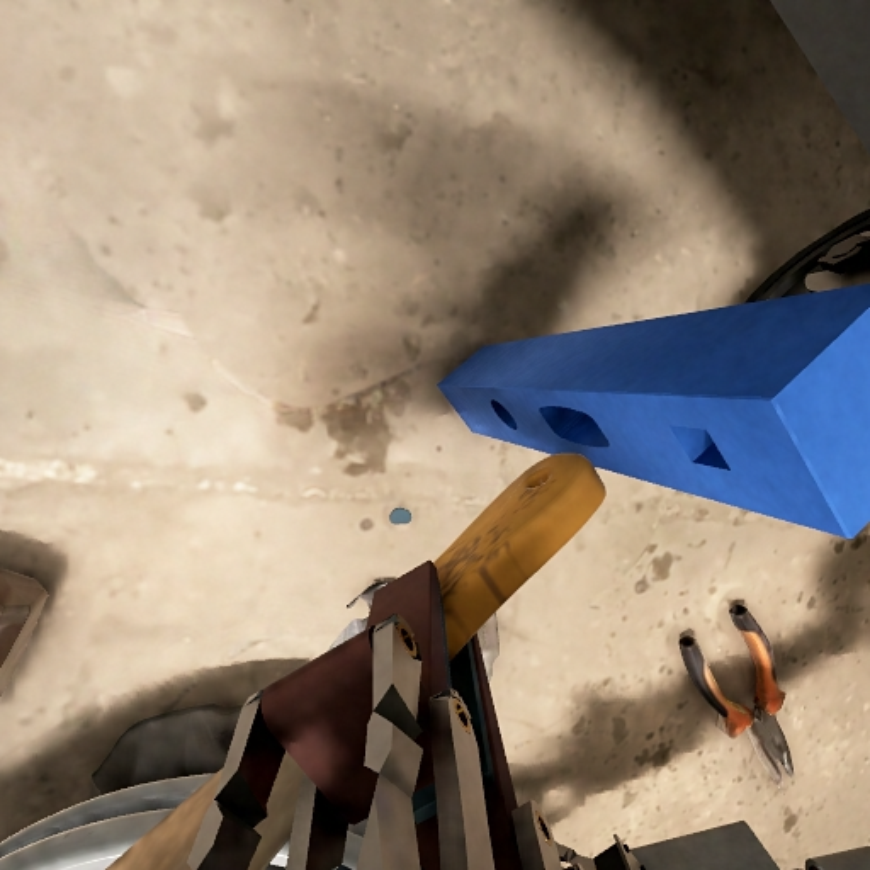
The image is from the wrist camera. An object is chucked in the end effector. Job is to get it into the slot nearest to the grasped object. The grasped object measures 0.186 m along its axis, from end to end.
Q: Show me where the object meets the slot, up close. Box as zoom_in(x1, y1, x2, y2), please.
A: zoom_in(300, 360, 630, 690)
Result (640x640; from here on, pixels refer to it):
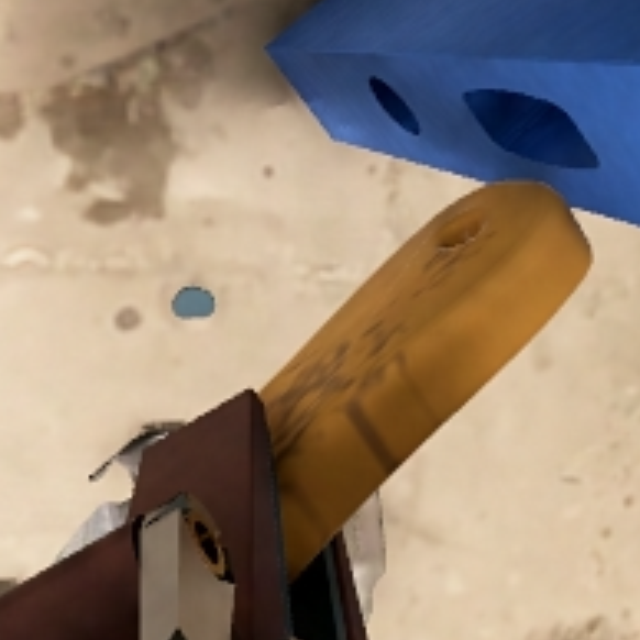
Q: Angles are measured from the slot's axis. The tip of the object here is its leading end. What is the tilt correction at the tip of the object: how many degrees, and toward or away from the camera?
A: 16° toward the camera
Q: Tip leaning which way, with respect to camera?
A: Away from the camera.
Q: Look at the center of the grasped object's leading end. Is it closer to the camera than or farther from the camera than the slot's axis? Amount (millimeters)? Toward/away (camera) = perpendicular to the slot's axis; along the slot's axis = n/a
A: farther, 4.5 mm
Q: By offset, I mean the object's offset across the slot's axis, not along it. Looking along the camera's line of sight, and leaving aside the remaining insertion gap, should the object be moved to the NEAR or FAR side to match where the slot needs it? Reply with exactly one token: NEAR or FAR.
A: NEAR
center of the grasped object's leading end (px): [538, 210]
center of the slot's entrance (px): [525, 127]
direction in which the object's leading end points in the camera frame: [0.70, -0.58, 0.42]
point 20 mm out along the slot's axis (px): [446, 197]
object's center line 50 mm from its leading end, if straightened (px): [338, 391]
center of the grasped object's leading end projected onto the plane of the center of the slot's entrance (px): [568, 184]
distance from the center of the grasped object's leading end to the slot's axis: 13.6 mm
